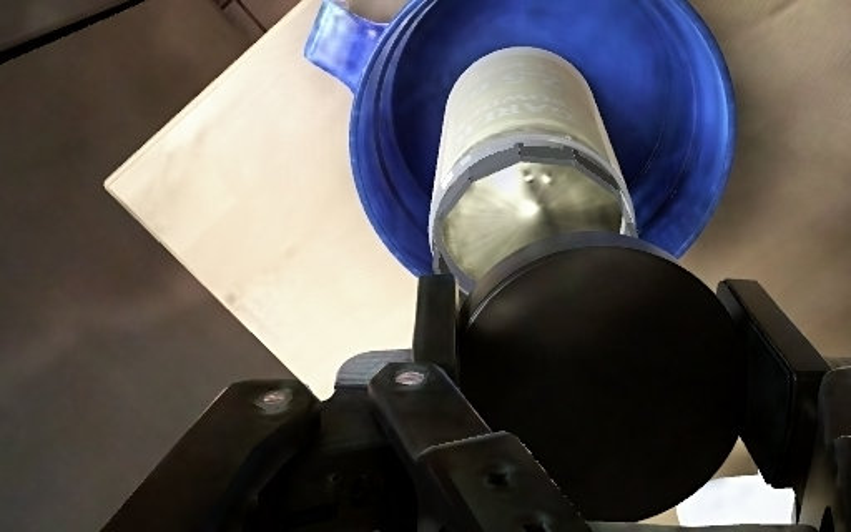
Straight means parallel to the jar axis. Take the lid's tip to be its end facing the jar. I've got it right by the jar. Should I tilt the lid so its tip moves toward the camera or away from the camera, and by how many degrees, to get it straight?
Tip toward the camera, 11°
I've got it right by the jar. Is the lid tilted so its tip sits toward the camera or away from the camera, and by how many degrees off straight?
Tip away from the camera, 11°
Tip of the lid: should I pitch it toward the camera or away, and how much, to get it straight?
Toward, 11°
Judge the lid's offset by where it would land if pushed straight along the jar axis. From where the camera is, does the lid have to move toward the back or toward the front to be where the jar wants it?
front
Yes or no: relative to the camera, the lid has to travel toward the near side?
Yes
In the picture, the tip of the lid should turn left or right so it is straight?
right
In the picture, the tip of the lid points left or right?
left
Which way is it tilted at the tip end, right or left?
left
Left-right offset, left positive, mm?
-6.3 mm
